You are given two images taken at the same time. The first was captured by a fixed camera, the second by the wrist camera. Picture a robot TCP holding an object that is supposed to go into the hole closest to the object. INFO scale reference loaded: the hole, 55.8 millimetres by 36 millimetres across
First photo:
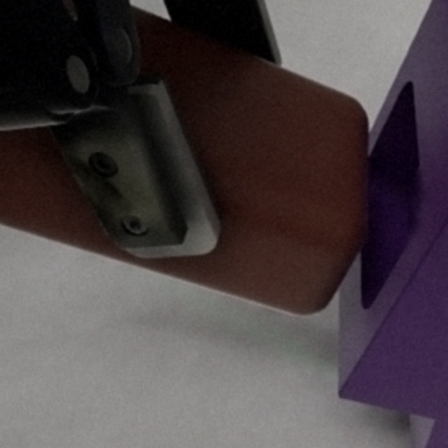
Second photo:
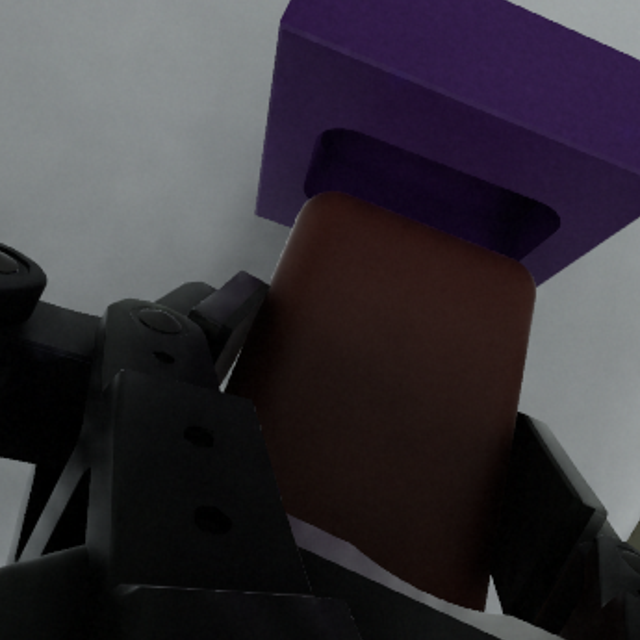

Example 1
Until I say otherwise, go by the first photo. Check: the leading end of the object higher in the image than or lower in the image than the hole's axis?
lower
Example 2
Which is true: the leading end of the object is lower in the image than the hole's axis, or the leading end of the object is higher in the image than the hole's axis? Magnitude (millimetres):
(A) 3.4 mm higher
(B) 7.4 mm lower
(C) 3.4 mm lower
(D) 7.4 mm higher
B
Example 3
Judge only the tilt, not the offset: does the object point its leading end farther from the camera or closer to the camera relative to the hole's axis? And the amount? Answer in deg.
0 degrees
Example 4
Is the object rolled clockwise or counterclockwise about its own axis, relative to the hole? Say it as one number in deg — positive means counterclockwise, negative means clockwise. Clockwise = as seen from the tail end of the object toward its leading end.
0
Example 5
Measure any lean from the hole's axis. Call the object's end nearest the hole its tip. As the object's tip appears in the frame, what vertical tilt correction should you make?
Tip tilted up
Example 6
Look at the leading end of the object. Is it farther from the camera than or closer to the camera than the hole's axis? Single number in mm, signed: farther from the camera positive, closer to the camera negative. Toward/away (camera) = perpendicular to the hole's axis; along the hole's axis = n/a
4.0
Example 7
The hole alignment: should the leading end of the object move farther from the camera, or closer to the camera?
closer
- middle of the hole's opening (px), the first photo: (386, 193)
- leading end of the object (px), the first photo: (350, 213)
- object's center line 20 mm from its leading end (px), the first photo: (274, 186)
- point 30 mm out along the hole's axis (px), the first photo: (269, 155)
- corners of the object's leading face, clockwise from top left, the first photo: (373, 112), (372, 239), (325, 318), (332, 193)
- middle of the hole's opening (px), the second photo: (426, 207)
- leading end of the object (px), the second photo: (414, 248)
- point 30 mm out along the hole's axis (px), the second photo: (394, 328)
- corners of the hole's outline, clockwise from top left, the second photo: (321, 117), (575, 215), (502, 274), (299, 201)
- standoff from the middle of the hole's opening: 6.6 mm
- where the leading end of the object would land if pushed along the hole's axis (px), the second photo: (420, 224)
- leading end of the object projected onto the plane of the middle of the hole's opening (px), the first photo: (374, 221)
